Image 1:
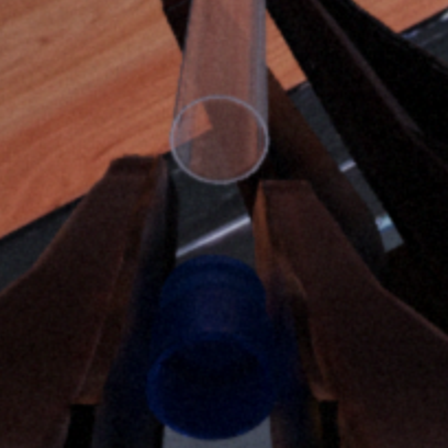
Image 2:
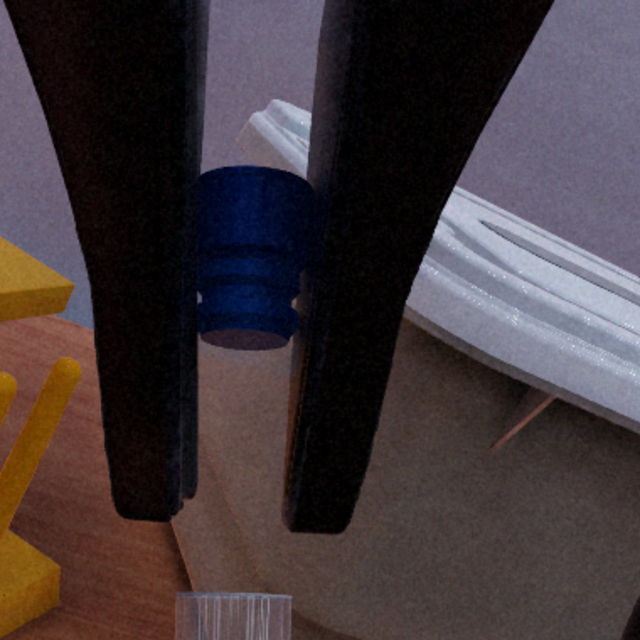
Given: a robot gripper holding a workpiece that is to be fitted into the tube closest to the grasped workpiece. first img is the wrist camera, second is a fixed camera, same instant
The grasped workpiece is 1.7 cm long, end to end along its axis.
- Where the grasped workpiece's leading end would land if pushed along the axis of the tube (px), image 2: (236, 593)
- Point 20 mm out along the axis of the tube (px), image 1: (213, 222)
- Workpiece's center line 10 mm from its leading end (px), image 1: (212, 346)
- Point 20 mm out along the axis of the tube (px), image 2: (240, 406)
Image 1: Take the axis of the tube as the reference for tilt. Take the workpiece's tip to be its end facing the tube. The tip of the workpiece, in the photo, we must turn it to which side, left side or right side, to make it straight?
right
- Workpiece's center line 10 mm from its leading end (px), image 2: (249, 248)
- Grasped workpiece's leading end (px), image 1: (213, 290)
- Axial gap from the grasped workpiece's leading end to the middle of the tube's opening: 2.61 cm
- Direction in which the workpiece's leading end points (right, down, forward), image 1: [-0.03, -0.48, 0.88]
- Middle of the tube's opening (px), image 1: (219, 140)
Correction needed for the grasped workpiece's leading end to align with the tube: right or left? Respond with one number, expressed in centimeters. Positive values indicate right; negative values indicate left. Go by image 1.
-0.05
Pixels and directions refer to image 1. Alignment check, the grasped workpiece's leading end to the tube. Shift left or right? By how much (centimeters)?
Left, 0.05 cm
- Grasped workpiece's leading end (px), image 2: (244, 340)
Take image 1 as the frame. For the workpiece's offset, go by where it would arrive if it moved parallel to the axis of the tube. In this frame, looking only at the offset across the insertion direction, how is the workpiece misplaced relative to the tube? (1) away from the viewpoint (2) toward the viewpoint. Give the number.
1
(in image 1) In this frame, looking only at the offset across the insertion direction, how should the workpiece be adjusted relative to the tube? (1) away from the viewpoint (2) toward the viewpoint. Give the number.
2
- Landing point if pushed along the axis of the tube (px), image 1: (220, 175)
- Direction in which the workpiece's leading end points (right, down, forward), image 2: [-0.05, 0.98, -0.19]
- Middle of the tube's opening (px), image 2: (234, 594)
